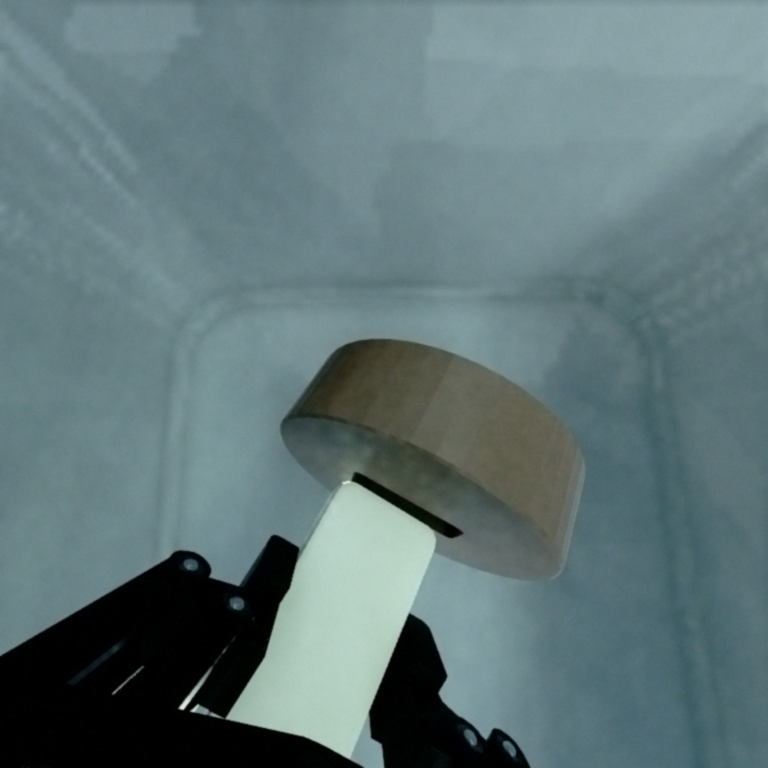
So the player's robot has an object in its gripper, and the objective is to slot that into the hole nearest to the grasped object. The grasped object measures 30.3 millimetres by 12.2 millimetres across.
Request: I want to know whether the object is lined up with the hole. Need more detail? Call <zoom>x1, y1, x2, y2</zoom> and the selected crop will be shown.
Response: <zoom>140, 320, 560, 740</zoom>
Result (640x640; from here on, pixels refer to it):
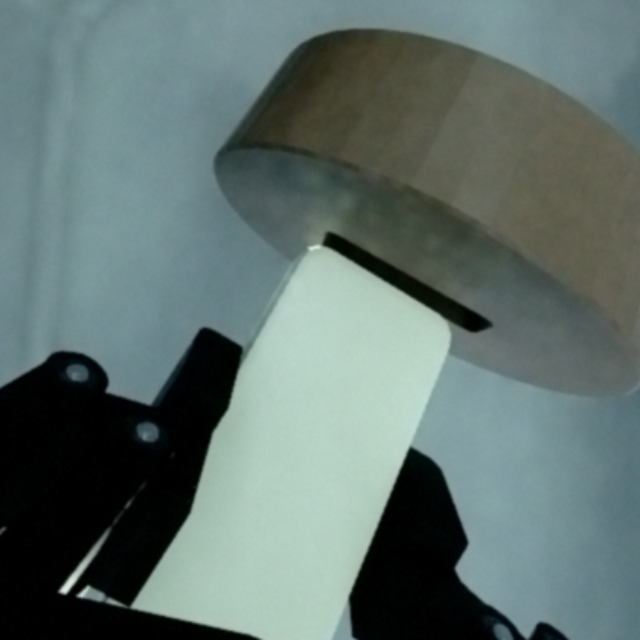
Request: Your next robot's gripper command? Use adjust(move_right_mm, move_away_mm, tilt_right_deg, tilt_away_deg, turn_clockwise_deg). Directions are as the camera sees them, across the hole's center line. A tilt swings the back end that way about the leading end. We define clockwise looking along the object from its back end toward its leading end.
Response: adjust(3.8, -4.9, 0, -1, -8)
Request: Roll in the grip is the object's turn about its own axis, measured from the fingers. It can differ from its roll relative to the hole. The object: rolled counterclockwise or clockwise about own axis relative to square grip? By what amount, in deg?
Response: Counterclockwise, 3.2 degrees
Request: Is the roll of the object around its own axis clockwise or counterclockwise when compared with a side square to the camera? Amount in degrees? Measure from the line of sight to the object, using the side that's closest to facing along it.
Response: Clockwise, 11.7 degrees
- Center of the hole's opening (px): (402, 283)
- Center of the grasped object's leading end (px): (378, 283)
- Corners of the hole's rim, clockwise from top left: (326, 228), (497, 325), (472, 334), (320, 247)
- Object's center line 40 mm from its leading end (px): (257, 529)
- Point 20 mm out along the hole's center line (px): (347, 399)
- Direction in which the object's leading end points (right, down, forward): [0.45, -0.76, 0.47]
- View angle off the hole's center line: 75.6 degrees
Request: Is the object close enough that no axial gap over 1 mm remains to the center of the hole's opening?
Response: Yes
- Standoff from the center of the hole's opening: 0.8 mm
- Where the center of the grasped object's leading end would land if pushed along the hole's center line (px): (380, 279)
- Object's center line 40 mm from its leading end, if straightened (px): (256, 529)
